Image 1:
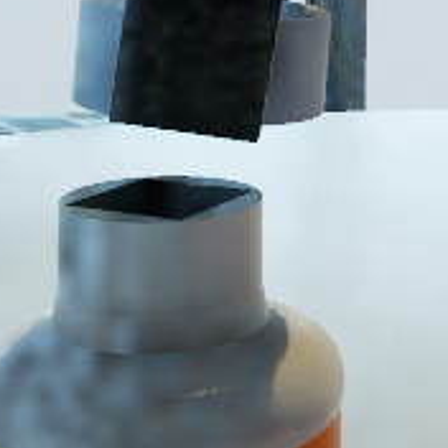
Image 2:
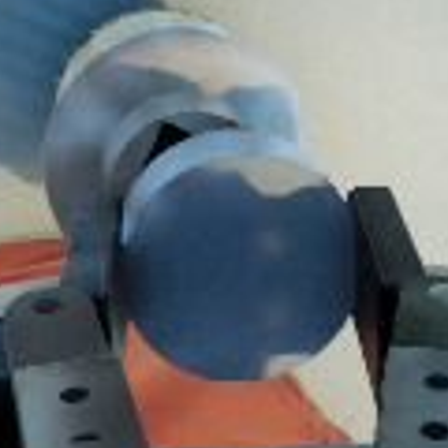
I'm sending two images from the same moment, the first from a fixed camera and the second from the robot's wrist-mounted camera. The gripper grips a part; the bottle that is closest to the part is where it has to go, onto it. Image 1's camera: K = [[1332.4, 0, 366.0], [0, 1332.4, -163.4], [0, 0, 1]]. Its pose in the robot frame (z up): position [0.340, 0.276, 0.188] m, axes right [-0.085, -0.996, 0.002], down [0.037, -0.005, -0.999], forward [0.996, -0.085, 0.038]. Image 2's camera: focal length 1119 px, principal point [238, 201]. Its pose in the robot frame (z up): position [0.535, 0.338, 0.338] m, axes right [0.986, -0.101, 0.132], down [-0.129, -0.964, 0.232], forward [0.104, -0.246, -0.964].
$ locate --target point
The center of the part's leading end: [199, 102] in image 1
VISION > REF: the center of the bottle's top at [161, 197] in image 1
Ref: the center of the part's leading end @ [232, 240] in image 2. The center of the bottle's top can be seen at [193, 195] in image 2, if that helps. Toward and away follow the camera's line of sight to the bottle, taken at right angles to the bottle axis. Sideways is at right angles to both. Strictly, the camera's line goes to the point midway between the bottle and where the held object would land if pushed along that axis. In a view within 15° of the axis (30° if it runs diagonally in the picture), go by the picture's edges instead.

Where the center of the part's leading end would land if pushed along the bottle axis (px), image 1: [198, 189]
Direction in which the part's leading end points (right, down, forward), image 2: [-0.13, -0.30, 0.94]
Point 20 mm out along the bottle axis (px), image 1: [162, 66]
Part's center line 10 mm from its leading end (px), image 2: [239, 260]

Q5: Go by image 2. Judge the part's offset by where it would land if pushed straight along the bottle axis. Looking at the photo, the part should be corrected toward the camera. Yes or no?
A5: Yes

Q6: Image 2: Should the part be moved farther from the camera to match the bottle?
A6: No
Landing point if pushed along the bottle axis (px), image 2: [222, 220]
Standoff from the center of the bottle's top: 13.6 mm
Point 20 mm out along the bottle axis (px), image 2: [204, 222]

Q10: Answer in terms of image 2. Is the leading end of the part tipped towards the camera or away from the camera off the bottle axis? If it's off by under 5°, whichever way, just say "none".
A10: none

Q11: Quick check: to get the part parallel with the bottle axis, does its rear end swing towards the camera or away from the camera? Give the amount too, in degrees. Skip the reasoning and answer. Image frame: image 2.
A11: 4° towards

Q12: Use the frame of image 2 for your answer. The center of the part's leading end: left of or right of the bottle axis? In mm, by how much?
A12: 3.1 mm right

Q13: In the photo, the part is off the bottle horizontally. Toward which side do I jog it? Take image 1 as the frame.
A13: The left side

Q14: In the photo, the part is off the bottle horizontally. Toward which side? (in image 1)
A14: The right side
